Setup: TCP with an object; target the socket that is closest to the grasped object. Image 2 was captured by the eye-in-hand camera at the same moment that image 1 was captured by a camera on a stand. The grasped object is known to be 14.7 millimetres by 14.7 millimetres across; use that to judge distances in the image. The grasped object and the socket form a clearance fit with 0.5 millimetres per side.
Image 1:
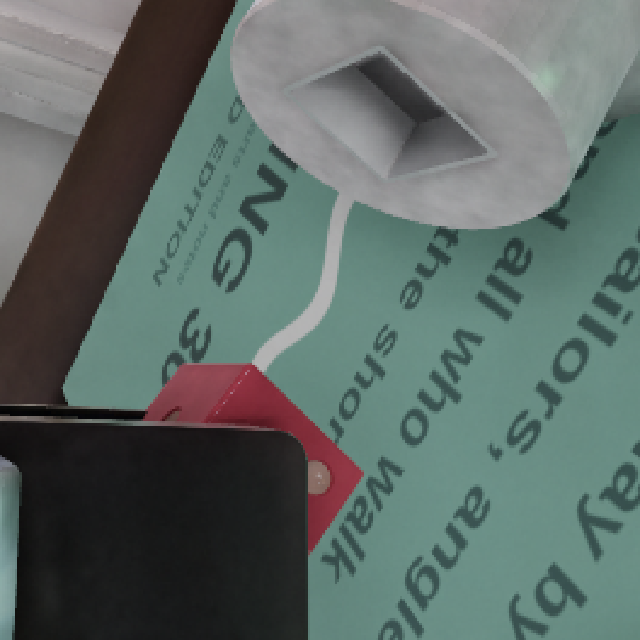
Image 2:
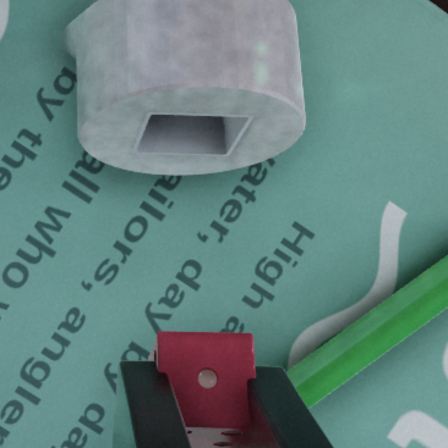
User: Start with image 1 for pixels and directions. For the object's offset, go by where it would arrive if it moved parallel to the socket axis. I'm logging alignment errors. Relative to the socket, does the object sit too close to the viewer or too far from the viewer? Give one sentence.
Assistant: It sits too far from the viewer.
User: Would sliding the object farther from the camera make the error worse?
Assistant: Yes
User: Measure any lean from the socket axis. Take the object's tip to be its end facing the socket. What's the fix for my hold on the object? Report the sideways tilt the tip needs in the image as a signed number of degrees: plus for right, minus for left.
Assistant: -5°
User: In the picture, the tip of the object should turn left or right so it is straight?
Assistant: left
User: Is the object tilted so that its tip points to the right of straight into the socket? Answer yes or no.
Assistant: yes
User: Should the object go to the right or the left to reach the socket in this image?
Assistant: The left
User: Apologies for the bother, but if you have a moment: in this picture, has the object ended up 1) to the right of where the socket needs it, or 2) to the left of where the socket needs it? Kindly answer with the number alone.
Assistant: 1
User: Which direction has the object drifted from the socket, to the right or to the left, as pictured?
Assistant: It has drifted to the right.
